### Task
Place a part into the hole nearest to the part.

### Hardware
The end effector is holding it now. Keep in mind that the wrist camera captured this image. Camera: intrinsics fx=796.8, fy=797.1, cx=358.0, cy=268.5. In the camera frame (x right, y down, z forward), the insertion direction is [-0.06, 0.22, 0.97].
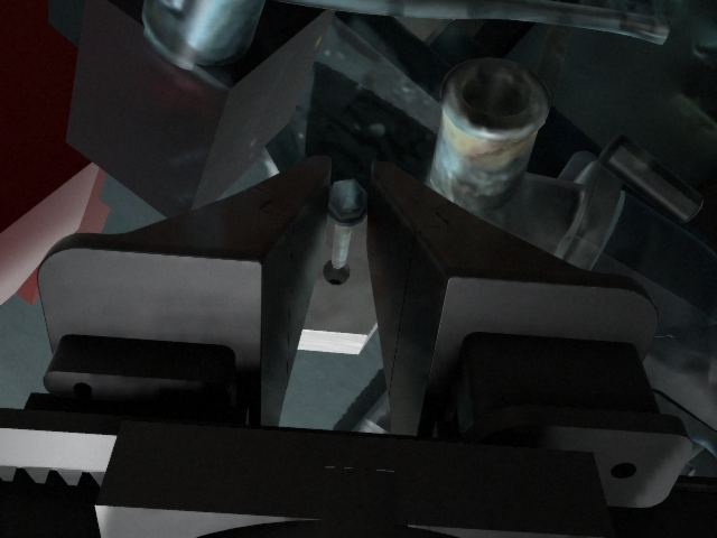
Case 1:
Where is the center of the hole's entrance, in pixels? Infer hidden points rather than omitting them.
(336, 271)

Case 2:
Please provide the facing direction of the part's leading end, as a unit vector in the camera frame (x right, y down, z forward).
[-0.05, 0.23, 0.97]

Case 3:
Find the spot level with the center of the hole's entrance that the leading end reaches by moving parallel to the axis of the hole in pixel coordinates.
(336, 276)

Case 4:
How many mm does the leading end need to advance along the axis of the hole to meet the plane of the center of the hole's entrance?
Hard to tell when looking along the axis: roughly 0 to 27 mm. A look from the side would settle it.

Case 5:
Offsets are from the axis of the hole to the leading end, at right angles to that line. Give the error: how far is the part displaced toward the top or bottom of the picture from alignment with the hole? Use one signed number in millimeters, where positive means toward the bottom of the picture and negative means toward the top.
+1.7 mm

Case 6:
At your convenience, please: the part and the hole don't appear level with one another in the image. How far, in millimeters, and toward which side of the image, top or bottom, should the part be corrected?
Toward the top, 1.7 mm

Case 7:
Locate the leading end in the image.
(338, 261)

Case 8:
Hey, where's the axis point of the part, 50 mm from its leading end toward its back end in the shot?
(345, 209)

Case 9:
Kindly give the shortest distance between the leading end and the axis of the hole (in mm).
1.7 mm
